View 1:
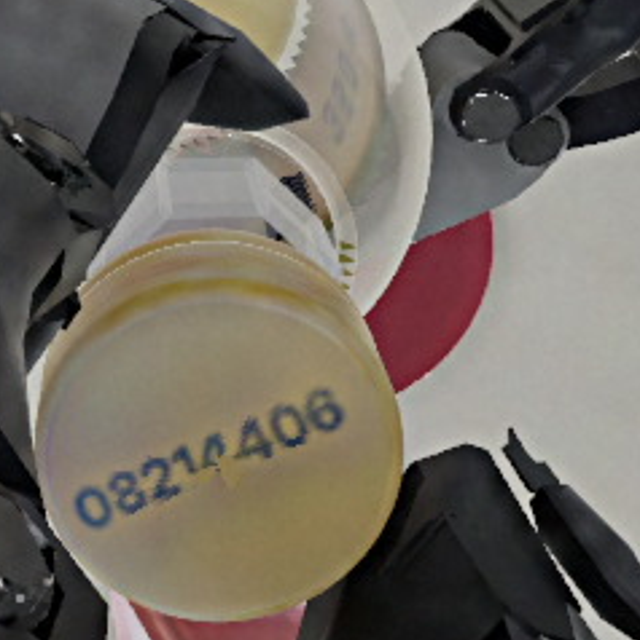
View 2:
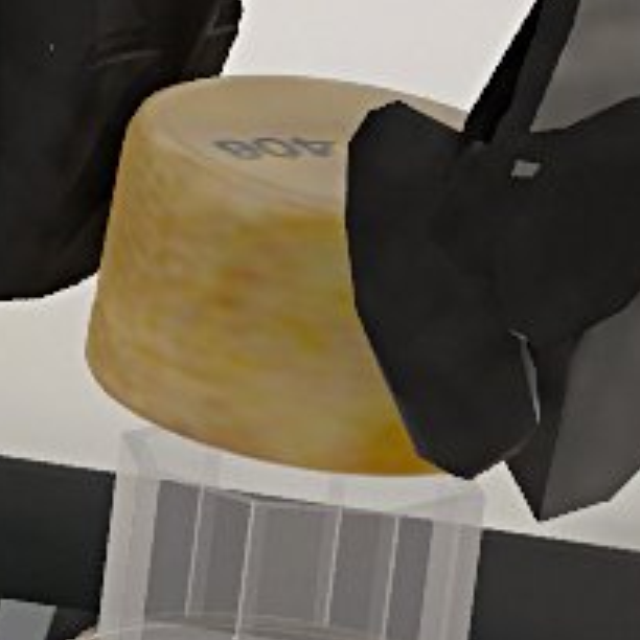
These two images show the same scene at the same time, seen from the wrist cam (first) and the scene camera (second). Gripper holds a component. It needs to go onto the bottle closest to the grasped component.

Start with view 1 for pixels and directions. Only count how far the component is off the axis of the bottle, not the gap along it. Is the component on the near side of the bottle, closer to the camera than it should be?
No

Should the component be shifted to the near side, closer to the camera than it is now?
Yes

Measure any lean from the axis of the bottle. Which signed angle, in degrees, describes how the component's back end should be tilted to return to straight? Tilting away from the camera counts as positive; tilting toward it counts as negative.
+5.6°

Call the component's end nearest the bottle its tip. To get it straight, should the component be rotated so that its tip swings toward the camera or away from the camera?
Toward the camera

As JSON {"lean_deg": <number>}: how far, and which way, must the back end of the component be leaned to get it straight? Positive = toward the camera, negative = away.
{"lean_deg": -5.6}

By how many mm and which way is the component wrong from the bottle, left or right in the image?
1.5 mm left
